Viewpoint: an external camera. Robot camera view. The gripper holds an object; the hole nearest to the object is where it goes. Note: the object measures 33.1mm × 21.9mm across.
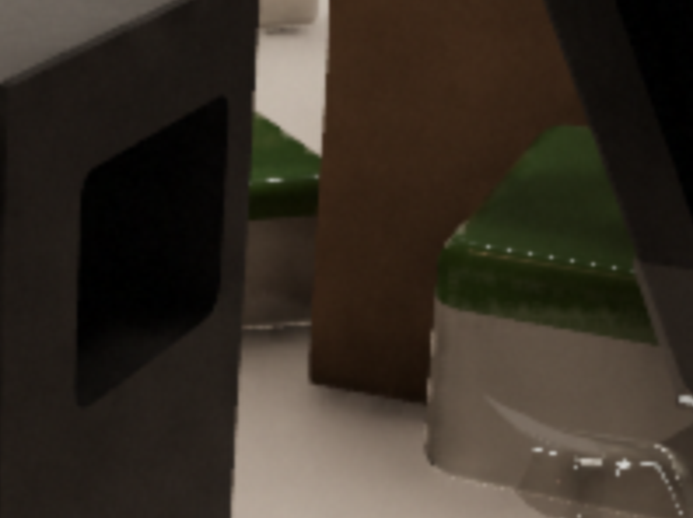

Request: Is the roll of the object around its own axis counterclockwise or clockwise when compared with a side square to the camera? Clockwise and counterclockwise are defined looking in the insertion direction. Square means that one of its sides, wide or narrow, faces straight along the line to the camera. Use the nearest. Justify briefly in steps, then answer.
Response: Across its leading end, its midline runs from (470, 398) to (489, 177)
Square to the camera, that would run from (456, 409) to (503, 170)
So it's rolled about 25° counterclockwise
Answer: Counterclockwise
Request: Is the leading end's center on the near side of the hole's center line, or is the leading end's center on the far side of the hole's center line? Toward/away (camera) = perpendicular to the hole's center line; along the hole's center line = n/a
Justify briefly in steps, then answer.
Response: Leading end at (479, 290), hole at (155, 247)
Gap along the axis ≈ 31.6 mm
Pushed straight in, it lands at (149, 237)
Its miss has a component of 7.3 px to the near side
Scale that way ≈ 4.0 px/mm
Offset = 7.3 / 4.0 = 1.8 mm
Answer: Near side
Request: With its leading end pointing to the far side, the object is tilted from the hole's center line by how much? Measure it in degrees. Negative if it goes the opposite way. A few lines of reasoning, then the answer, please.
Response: If it were straight, the object would be seen about 75° from end-on
It's seen about 76° from end-on
Its rear end leans 76 - 75 = 1° to the far side, so its leading end points to the near side
Answer: -1
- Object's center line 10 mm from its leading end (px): (593, 310)
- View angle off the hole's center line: 68 degrees
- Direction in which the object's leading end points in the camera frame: [-0.88, -0.20, 0.44]
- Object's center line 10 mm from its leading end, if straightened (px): (593, 308)
